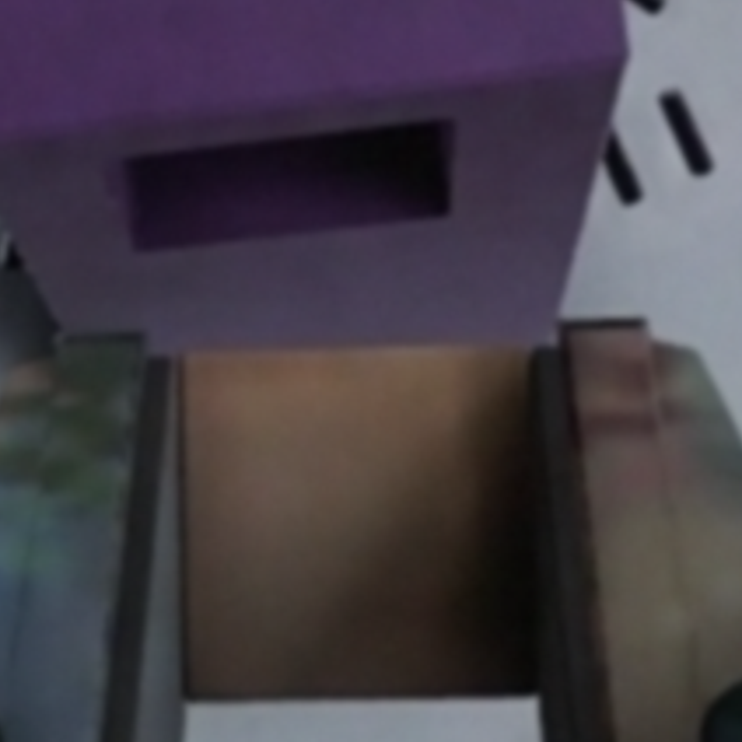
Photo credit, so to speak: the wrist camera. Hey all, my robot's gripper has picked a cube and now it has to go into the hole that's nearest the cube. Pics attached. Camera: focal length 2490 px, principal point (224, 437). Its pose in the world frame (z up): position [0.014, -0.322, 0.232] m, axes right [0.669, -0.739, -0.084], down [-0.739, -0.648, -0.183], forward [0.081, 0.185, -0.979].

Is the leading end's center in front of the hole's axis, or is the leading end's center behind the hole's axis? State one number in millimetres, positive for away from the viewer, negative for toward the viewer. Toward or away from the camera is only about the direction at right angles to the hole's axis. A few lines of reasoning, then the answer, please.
Leading end at (354, 367), hole at (283, 190)
Gap along the axis ≈ 12.4 mm
Pushed straight in, it lands at (331, 166)
Its miss has a component of 18.2 px toward the viewer
Scale that way ≈ 4.74 px/mm
Offset = 18.2 / 4.74 = 3.8 mm
So: -3.8

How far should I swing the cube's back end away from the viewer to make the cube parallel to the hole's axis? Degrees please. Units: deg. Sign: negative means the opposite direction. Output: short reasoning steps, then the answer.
If it were straight, the cube would be seen about 78° from end-on
It's seen about 83° from end-on
Its back end leans 83 - 78 = 5° away from the viewer, so its leading end points toward the viewer
So: -5

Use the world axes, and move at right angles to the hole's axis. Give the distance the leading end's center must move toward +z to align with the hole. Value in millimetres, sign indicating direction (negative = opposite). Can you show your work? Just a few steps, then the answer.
Move to the right ≈ -3.1 mm, along [0.74, -0.67, -0.02]
Move away from the viewer ≈ 3.8 mm, along [-0.01, 0.01, -1.00]
z: -3.1 × -0.02 + 3.8 × -1.0 = -3.7 mm
So: -3.7

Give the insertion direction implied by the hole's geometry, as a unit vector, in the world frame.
[0.67, 0.74, 0.00]

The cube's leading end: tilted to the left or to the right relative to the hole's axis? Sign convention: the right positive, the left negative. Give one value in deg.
5

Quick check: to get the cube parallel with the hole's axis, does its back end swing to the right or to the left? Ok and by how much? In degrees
right, 5°

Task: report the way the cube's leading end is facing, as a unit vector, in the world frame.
[0.73, 0.67, 0.10]
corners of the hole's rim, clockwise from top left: (95, 160), (456, 117), (449, 216), (133, 253)
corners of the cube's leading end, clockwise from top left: (176, 350), (530, 342), (512, 381), (201, 388)
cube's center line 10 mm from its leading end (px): (358, 535)
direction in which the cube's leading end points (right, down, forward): [-0.01, -1.00, 0.09]
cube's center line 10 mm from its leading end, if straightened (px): (373, 533)
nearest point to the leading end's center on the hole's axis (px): (305, 386)
